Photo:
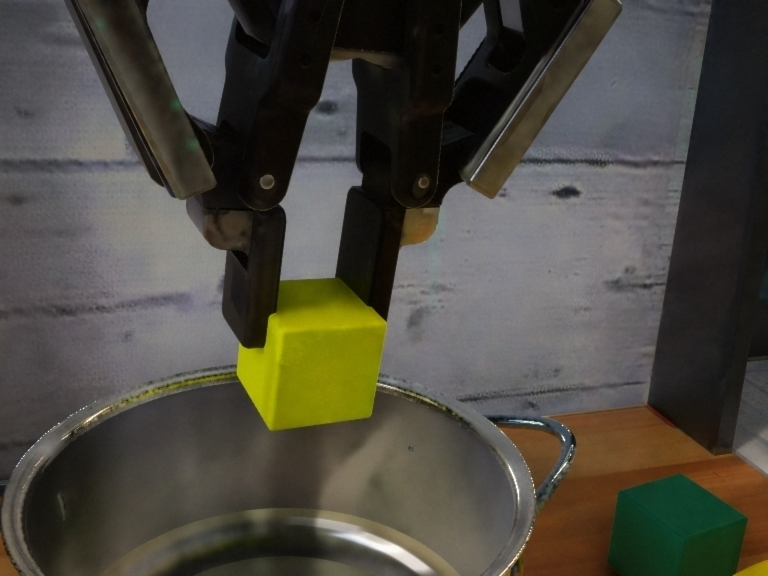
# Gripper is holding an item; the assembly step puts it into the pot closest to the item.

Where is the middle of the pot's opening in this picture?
[278, 473]
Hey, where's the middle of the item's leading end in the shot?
[302, 396]
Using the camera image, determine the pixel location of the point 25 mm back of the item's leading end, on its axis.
[313, 315]
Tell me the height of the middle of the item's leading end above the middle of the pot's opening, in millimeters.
12 mm
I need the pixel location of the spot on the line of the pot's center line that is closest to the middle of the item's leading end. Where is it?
[279, 433]
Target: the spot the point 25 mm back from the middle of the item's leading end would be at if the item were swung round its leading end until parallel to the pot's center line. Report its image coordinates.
[303, 311]
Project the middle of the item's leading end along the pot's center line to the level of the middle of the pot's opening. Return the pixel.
[301, 434]
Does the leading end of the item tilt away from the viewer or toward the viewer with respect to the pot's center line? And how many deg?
Away, 5°
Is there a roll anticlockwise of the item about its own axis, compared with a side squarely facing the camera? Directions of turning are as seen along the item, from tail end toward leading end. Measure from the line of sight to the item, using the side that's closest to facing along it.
Yes
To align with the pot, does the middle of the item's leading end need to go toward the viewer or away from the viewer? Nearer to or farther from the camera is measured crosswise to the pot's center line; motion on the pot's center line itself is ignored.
Toward
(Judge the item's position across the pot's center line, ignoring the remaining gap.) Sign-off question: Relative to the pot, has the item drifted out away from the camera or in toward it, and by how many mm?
Out away from the camera, 20 mm
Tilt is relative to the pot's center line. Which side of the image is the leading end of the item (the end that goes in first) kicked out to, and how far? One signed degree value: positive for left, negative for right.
6°
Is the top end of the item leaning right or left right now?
Right
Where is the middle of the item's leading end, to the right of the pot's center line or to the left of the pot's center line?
Right
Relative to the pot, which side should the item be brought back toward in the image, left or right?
Left
